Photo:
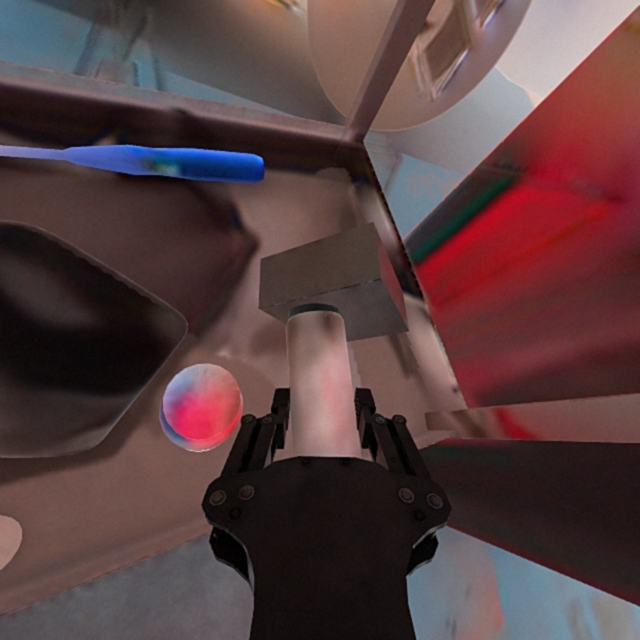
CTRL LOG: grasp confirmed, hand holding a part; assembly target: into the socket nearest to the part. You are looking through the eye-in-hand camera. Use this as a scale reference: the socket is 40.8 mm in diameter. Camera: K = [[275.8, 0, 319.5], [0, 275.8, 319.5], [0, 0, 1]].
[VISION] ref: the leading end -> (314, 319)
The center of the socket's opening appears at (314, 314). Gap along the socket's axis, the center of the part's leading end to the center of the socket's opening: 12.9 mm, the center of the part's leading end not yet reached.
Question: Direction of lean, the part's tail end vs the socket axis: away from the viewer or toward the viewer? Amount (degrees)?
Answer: 5 degrees away

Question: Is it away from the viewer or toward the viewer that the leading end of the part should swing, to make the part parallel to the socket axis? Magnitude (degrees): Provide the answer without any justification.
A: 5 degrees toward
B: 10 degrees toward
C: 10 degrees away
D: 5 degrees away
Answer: D

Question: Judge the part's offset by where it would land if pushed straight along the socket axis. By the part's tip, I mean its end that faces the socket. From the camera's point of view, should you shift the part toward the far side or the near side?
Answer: The far side

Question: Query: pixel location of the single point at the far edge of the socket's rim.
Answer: (314, 323)

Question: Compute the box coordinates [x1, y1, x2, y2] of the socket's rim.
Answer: [287, 303, 340, 323]

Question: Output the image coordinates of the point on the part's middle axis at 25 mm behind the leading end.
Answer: (317, 356)

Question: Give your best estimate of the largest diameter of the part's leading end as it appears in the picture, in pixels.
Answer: 55

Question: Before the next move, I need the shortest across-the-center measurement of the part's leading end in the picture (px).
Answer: 16

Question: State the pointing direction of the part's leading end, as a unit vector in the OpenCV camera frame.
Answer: [-0.10, -0.95, 0.28]

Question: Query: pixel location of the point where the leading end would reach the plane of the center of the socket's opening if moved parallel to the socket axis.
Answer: (313, 302)

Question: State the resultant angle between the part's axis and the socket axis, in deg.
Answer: 6
